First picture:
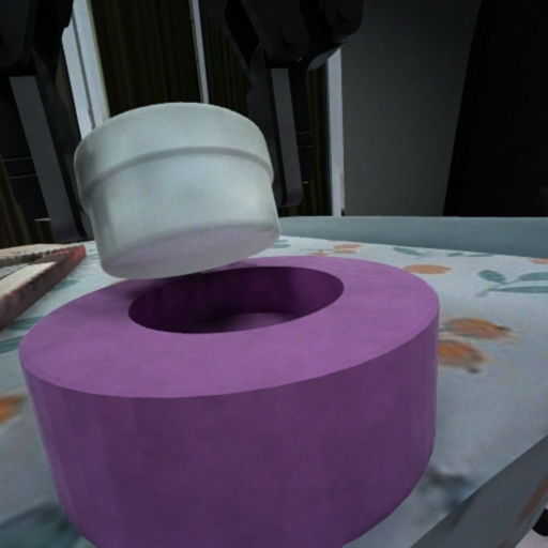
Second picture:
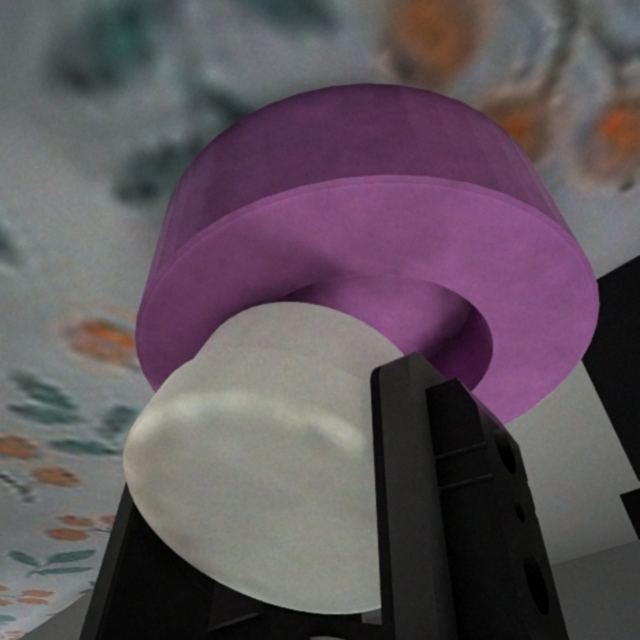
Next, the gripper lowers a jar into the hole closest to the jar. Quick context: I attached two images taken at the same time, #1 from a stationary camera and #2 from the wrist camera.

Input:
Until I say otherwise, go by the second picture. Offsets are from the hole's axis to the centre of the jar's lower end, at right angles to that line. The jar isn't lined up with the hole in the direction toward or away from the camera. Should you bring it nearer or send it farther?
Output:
Farther
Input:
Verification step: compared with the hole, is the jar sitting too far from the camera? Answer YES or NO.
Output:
NO
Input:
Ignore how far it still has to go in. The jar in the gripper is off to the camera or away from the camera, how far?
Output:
To the camera, 1.8 mm.
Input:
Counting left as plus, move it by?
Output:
-12.0 mm
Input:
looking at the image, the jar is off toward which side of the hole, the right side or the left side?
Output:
the left side
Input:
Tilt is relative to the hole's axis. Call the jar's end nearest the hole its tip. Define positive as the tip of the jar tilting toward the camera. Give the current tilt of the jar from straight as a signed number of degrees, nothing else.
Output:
-16
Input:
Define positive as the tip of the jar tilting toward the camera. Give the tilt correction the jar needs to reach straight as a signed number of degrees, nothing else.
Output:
16
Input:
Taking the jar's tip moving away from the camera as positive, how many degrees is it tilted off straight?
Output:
16°
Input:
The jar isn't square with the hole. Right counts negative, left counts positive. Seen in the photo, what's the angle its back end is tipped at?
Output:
15°
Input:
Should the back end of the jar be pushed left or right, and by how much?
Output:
Right, 15°
